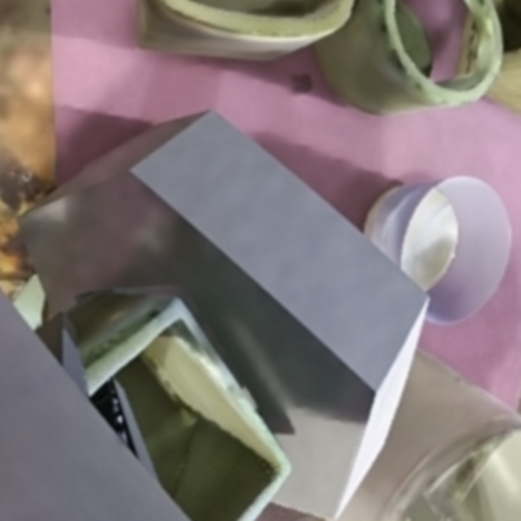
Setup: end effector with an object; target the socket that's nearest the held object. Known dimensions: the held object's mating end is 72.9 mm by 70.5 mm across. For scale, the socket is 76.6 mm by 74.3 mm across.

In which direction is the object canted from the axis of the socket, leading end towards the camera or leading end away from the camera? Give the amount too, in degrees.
towards, 8 degrees

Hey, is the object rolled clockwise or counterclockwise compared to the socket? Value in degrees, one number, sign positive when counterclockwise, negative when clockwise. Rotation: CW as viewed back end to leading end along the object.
3

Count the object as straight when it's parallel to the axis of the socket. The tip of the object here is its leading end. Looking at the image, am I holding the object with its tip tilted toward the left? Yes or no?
No

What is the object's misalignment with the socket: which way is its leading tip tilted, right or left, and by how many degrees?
Right, 3 degrees

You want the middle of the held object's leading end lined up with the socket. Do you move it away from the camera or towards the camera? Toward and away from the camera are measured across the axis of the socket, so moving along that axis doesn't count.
away

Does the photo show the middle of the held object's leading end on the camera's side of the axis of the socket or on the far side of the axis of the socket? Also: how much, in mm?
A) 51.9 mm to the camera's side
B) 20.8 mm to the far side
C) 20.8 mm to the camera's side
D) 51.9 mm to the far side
C

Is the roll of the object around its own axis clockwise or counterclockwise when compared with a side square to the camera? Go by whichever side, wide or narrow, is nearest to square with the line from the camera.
clockwise

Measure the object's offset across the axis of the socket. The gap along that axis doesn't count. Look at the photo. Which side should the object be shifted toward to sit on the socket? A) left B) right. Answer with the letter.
A

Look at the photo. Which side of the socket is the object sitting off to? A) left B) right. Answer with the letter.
B
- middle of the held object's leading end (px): x=186, y=373
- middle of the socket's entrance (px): x=171, y=372
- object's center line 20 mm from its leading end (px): x=141, y=414
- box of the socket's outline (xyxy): [68, 283, 289, 460]
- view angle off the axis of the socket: 66 degrees
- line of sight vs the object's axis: 74 degrees
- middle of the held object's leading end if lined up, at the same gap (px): x=161, y=382
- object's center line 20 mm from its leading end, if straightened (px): x=145, y=415
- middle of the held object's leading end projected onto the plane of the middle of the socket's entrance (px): x=197, y=362
